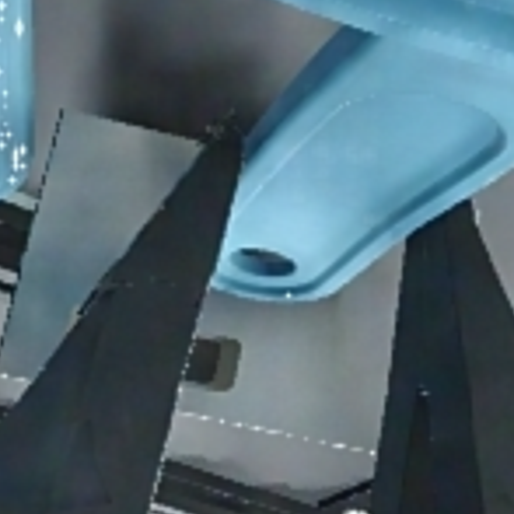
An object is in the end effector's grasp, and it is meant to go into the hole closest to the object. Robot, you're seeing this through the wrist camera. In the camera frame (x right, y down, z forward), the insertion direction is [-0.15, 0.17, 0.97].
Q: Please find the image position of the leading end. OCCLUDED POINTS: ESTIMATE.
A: (236, 277)
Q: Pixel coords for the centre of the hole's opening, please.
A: (152, 350)
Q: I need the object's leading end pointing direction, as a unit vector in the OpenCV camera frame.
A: [-0.35, 0.37, 0.86]
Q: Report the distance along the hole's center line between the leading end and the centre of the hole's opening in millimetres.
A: Can't tell exactly from nearly end-on: about 0 to 8 mm. A look from the side would help.
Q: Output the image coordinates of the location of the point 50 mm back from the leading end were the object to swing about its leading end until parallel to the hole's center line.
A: (280, 250)
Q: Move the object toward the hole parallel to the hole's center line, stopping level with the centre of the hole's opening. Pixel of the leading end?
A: (235, 278)
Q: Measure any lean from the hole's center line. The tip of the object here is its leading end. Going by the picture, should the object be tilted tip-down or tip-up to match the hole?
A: tip-up
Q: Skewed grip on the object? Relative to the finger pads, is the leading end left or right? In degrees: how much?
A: Left, 2.1 deg
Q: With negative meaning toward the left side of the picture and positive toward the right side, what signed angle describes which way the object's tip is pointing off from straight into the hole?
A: -12.0°
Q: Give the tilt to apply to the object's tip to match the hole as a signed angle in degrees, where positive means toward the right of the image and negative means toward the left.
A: +12.0°
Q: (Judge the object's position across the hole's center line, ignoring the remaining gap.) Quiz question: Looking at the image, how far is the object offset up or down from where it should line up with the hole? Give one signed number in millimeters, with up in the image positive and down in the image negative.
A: +12 mm
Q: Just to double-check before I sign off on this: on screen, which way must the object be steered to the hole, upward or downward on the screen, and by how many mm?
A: Downward, 12 mm
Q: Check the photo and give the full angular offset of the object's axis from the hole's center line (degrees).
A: 17.4 deg
